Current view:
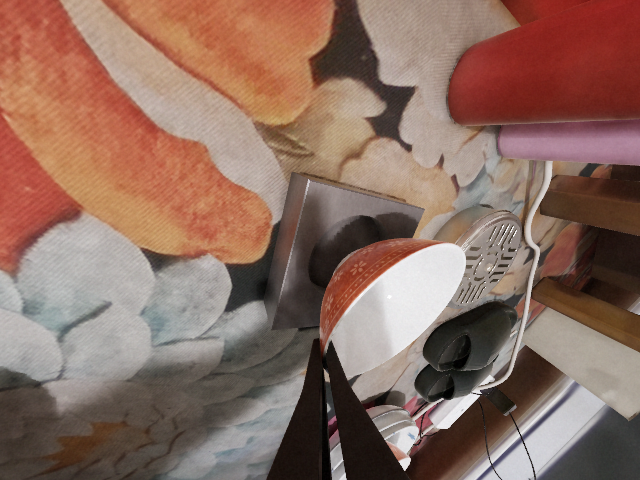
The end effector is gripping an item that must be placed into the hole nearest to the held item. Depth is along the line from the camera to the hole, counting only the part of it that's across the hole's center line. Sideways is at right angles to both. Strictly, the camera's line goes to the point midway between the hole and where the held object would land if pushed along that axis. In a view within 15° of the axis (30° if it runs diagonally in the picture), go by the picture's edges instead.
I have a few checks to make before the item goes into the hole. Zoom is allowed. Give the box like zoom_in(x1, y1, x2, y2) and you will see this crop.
zoom_in(250, 150, 450, 350)
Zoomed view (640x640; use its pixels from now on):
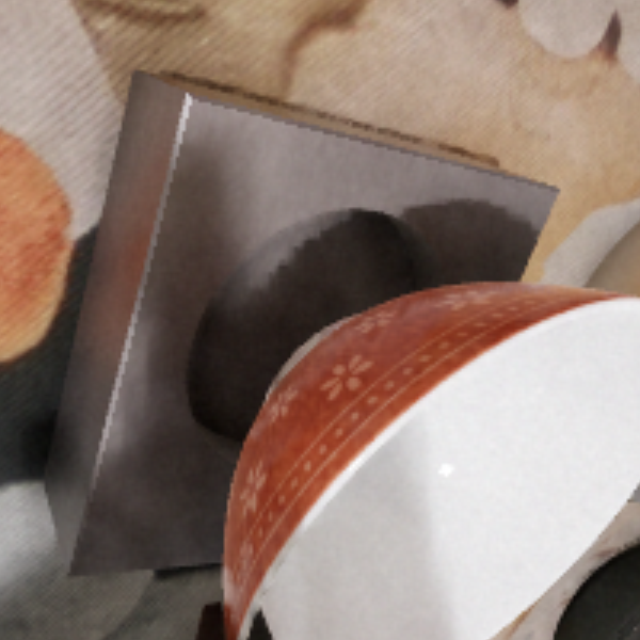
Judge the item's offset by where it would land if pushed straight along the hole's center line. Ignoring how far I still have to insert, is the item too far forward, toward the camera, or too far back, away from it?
It's too far back.
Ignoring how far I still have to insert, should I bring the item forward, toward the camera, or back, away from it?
I should bring it forward.
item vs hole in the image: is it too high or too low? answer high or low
low
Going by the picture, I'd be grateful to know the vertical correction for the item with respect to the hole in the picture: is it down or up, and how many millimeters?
Up, 4.4 mm
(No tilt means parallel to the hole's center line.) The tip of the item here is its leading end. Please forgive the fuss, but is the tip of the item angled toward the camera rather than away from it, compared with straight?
Yes
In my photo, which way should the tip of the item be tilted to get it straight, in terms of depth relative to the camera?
Away from the camera
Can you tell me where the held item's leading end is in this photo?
[339, 388]
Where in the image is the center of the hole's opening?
[326, 351]
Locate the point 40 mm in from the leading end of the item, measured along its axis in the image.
[451, 507]
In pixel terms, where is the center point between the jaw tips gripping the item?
[232, 617]
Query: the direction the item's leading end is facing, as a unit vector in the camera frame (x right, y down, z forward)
[-0.46, -0.51, 0.73]
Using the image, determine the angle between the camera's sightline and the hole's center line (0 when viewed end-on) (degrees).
43 deg
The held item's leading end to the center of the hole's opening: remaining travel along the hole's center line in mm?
4.6 mm
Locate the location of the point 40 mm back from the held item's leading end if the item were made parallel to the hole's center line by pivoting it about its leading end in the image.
[445, 491]
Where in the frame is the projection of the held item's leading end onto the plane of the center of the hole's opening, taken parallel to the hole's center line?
[330, 378]
